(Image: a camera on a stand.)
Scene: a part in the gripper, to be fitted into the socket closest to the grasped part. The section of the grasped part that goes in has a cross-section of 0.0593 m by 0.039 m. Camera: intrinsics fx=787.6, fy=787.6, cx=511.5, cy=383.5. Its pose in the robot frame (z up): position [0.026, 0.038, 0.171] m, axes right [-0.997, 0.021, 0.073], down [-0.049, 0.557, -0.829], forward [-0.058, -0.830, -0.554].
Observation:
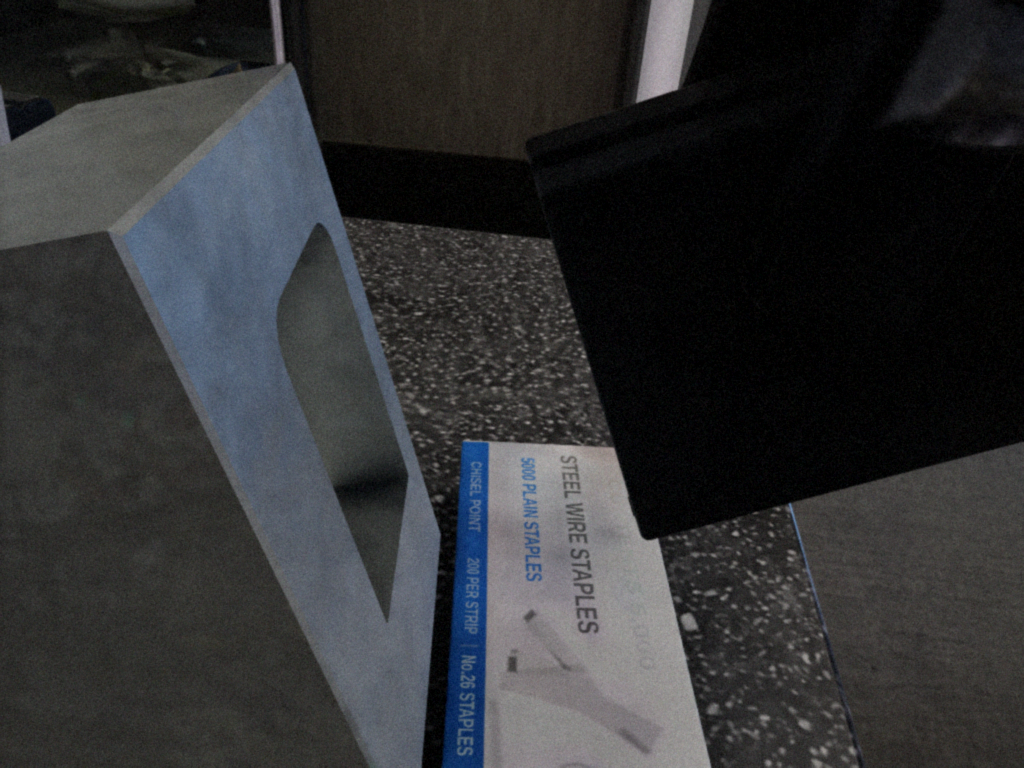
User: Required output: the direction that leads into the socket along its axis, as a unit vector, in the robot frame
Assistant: [0.97, 0.00, -0.25]
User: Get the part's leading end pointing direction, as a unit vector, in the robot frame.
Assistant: [0.93, 0.05, -0.37]
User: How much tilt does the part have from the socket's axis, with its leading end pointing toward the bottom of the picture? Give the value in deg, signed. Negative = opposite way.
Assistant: 7
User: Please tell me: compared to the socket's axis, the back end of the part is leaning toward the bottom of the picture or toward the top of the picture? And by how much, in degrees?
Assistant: 7 degrees up
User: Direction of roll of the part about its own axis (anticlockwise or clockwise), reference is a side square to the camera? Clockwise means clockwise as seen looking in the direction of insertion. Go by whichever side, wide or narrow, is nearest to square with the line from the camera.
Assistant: Anticlockwise
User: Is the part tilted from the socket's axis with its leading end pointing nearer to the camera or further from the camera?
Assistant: Further
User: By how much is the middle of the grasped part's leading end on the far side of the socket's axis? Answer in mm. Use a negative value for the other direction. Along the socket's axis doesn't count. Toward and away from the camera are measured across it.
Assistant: -2
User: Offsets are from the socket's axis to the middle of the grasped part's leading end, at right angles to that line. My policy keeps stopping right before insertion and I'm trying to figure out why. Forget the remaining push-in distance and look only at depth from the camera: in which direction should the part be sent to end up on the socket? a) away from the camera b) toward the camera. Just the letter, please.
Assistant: a
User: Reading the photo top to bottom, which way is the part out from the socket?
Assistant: Toward the top
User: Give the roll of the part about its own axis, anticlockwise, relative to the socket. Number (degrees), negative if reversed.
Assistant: -1
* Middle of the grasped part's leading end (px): (578, 336)
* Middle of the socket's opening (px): (354, 416)
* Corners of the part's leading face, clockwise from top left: (517, 132), (603, 412), (640, 544), (537, 210)
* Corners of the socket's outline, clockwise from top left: (322, 210), (408, 475), (387, 625), (266, 320)
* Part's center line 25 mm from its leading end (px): (728, 290)
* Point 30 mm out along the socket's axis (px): (527, 389)
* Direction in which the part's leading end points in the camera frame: [-0.95, 0.28, 0.11]
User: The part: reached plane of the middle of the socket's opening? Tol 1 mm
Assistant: No
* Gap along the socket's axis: 40 mm
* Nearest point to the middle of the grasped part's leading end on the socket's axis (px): (585, 379)
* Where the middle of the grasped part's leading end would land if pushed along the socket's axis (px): (343, 374)
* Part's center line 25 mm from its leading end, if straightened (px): (732, 311)
